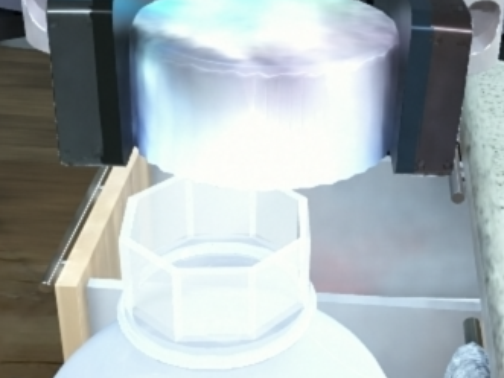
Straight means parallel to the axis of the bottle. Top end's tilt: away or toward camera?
away

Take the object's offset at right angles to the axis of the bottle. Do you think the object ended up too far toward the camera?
Yes

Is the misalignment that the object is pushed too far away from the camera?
No

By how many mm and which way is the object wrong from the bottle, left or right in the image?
6.6 mm right

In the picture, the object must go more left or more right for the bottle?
More left
